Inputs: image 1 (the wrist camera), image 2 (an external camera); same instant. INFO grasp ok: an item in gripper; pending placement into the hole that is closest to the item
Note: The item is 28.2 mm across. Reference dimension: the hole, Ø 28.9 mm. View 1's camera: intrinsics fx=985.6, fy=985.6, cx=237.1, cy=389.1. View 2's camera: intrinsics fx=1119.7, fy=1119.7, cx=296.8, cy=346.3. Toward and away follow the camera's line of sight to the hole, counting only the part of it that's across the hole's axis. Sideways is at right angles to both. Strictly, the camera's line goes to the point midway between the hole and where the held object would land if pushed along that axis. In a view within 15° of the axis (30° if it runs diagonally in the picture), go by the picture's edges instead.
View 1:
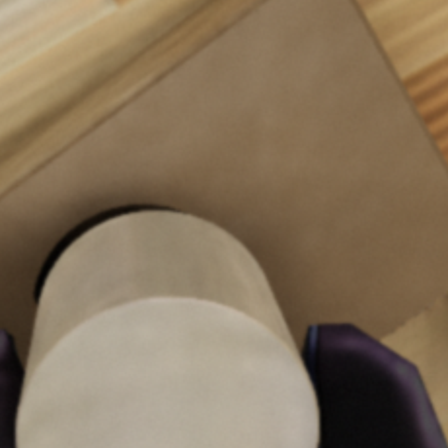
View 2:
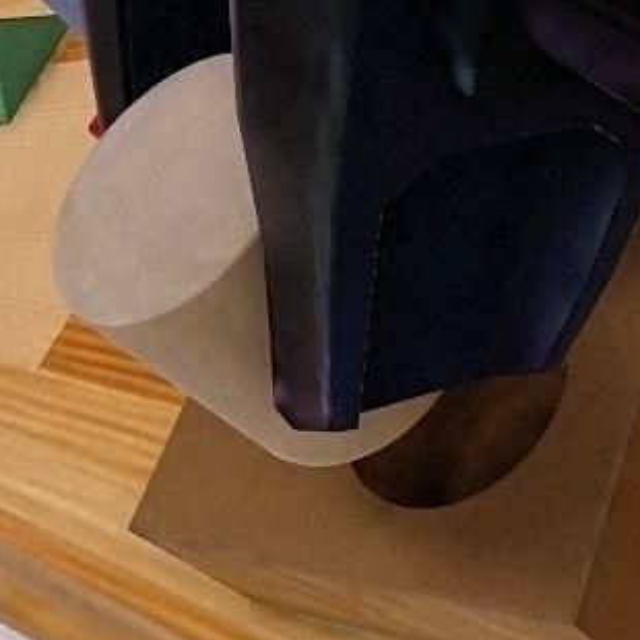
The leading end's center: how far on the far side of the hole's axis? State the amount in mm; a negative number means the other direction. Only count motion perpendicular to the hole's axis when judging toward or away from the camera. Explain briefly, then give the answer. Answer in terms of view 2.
View 2: leading end at [350, 343], hole at [449, 390]
View 1: leading end at [157, 324], hole at [141, 310]
Let g be the gap along the axis, d the offset away from view 2's camera, and s the offset downward in view 2
s ≈ 3.3 mm
In view 2 it looks 10.8 mm out along the axis: 0.7 g + 0.71 d - 0.01 s = 10.8
In view 1 it looks 1.2 mm across the axis (right is positive): 0.98 d + 0.21 s = 1.2
Solving: g = 15.0 mm, d = 0.5 mm
Final answer: 0.5
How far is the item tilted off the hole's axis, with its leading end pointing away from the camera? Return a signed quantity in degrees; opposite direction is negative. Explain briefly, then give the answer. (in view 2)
If it were straight, the item would be seen about 50° from end-on
It's seen about 45° from end-on
Its rear end leans 50 - 45 = 5° towards the camera, so its leading end points away from the camera
Final answer: 5
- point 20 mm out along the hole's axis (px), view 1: [162, 366]
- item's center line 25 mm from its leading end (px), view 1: [167, 418]
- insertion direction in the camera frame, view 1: [-0.21, -0.40, 0.89]
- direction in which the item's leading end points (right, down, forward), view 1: [-0.11, -0.42, 0.90]
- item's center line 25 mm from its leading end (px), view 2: [203, 212]
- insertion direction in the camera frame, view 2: [0.61, 0.50, 0.62]
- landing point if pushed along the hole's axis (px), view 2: [427, 410]
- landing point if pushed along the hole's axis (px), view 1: [142, 286]
